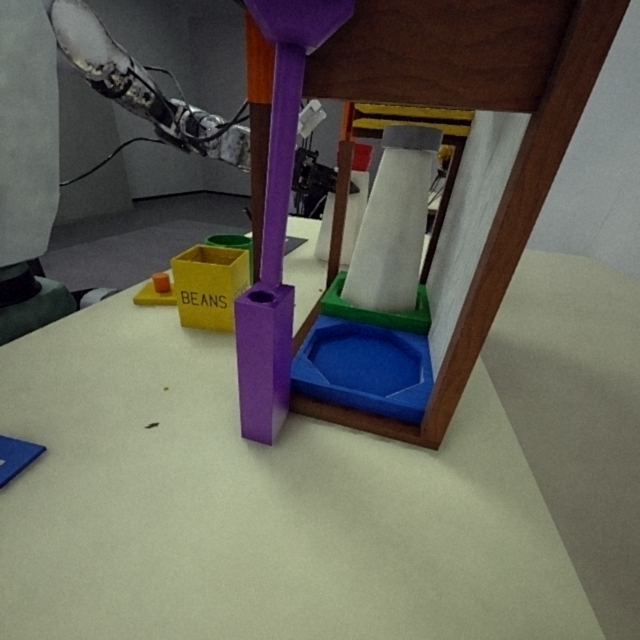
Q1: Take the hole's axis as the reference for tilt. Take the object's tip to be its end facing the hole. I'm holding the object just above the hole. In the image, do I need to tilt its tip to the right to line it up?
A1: Yes
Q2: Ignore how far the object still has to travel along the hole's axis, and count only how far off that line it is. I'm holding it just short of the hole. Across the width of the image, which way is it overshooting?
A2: To the right.
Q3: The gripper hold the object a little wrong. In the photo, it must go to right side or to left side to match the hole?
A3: Left side
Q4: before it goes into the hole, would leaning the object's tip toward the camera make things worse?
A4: no
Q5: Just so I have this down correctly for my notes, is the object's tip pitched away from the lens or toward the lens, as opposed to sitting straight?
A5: Away
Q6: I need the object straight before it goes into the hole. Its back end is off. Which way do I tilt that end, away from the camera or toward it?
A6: Away from the camera.
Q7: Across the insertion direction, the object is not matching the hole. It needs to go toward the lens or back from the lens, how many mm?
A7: Back from the lens, 2.9 mm.
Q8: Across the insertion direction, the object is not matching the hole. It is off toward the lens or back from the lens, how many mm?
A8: Toward the lens, 2.9 mm.
